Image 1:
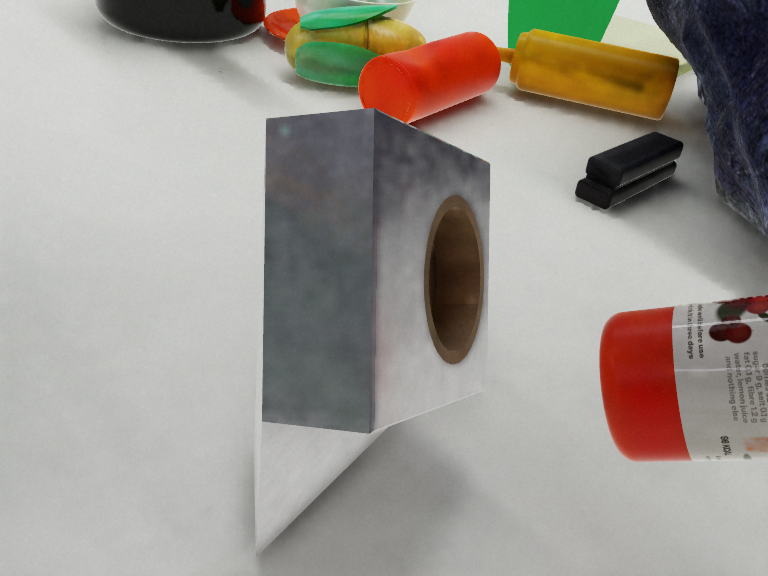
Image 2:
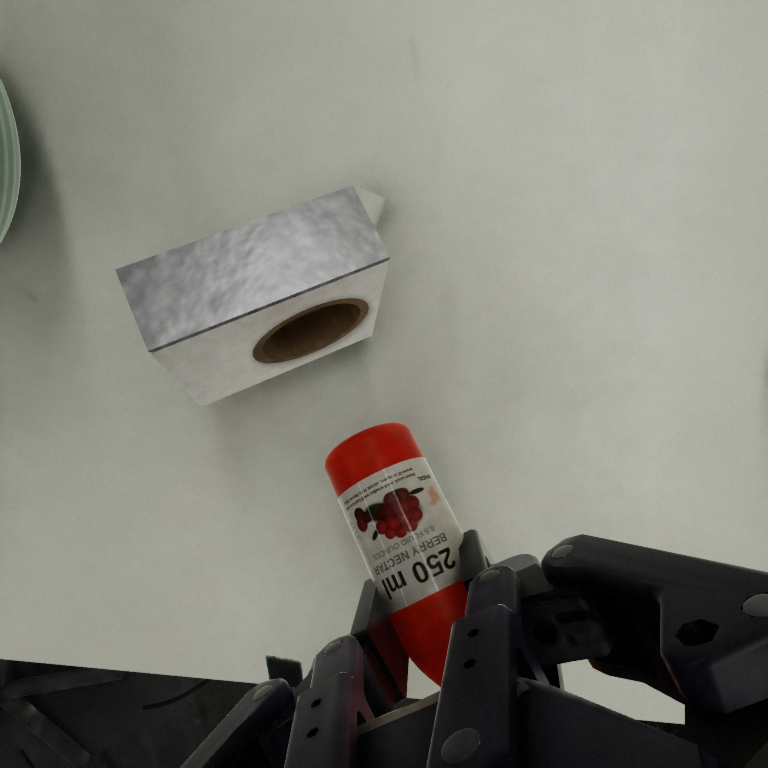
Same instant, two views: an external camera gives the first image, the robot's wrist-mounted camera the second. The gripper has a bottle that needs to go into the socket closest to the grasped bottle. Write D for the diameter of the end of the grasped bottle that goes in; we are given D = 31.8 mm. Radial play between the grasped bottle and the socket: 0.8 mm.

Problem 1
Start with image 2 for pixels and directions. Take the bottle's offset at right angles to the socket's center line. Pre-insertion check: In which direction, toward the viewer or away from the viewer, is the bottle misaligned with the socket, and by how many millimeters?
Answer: Away from the viewer, 23.0 mm
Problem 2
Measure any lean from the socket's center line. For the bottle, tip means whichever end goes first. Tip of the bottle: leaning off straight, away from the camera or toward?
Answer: Away
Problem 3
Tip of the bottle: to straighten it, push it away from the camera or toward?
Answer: Toward
